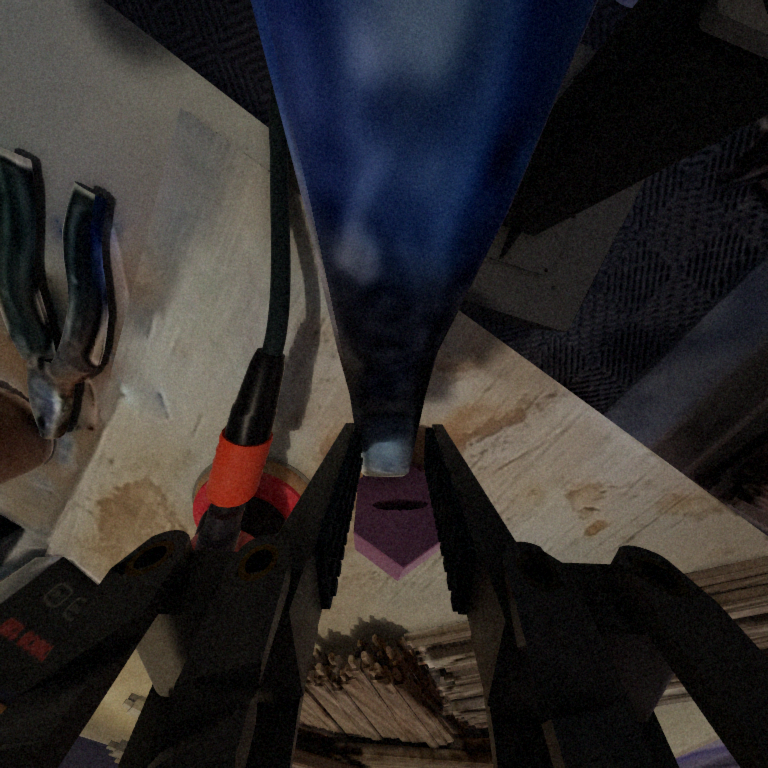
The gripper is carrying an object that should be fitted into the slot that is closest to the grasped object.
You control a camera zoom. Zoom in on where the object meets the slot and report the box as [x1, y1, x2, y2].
[240, 320, 470, 550]
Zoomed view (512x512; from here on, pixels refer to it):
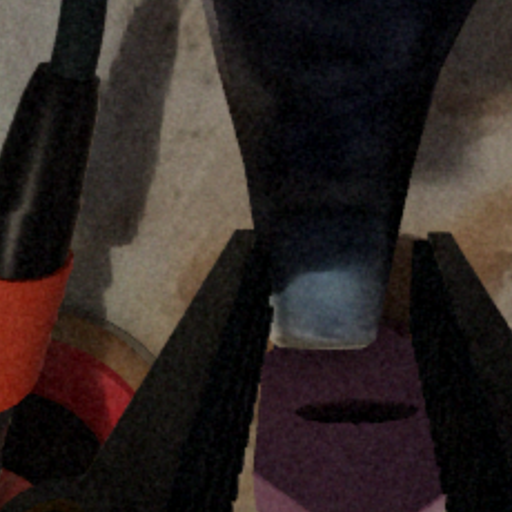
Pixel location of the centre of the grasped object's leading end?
(321,347)
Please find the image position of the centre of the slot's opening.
(357,411)
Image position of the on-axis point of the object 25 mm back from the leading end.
(326,310)
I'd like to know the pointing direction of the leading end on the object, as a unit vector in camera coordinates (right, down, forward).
[-0.04, 0.64, 0.77]
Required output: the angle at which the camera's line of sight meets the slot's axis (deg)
22.3
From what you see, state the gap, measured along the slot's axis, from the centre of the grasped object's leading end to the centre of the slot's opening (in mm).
9
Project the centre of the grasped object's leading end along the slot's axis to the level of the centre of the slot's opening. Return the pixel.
(320,363)
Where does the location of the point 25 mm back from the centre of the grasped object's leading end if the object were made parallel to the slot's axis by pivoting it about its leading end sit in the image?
(327,295)
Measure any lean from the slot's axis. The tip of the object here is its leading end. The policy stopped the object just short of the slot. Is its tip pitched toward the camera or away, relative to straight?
Its tip is pitched away from the camera.
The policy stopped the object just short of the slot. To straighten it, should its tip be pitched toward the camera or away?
Its tip should be pitched toward the camera.
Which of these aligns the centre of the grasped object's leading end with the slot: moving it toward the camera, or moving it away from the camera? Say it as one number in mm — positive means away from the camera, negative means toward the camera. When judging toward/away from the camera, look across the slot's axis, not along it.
-10
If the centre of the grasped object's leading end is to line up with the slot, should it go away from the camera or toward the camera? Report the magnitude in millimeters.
10 mm toward
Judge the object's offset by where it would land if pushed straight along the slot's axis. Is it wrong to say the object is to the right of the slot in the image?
Yes
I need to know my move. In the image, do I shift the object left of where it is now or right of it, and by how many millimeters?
Right of it, 12 mm
